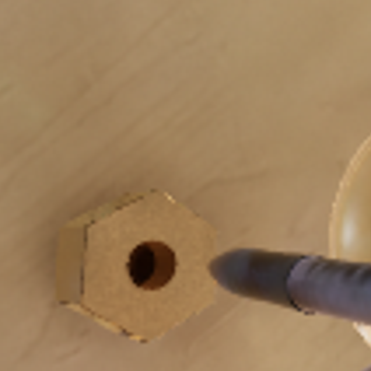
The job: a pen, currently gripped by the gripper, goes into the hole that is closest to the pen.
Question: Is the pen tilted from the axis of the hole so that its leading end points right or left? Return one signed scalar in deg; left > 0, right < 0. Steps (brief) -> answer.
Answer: Leading end at [209, 266]
50 mm back along its center line: [311, 283]
If it were straight, that would be at [301, 271]
The difference has a component of 9.9 px right
At about 5.46 px/mm, that's 9.9 / 5.46 = 1.8 mm
Its tail end leans asin(1.8 / 50) = 2° that way, so its leading end points left
Final answer: 2
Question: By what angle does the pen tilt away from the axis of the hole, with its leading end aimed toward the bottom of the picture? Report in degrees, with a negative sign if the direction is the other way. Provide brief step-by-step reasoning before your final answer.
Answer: Leading end at [209, 266]
50 mm back along its center line: [311, 283]
If it were straight, that would be at [301, 271]
The difference has a component of 12.4 px toward the bottom of the picture
At about 6.04 px/mm, that's 12.4 / 6.04 = 2.1 mm
Its tail end leans asin(2.1 / 50) = 2° that way, so its leading end points toward the top of the picture
Final answer: -2
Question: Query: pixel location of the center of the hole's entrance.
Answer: [152, 265]
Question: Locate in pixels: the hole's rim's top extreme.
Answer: [153, 239]
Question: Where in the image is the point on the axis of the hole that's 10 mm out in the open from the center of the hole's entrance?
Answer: [161, 265]
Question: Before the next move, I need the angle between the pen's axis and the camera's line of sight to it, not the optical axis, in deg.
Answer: 20°
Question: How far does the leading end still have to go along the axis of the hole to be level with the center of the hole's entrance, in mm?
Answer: Hard to tell when looking along the axis: probably 51 to 79 mm. A look from the side would settle it.
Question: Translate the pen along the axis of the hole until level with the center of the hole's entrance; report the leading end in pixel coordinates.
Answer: [138, 262]
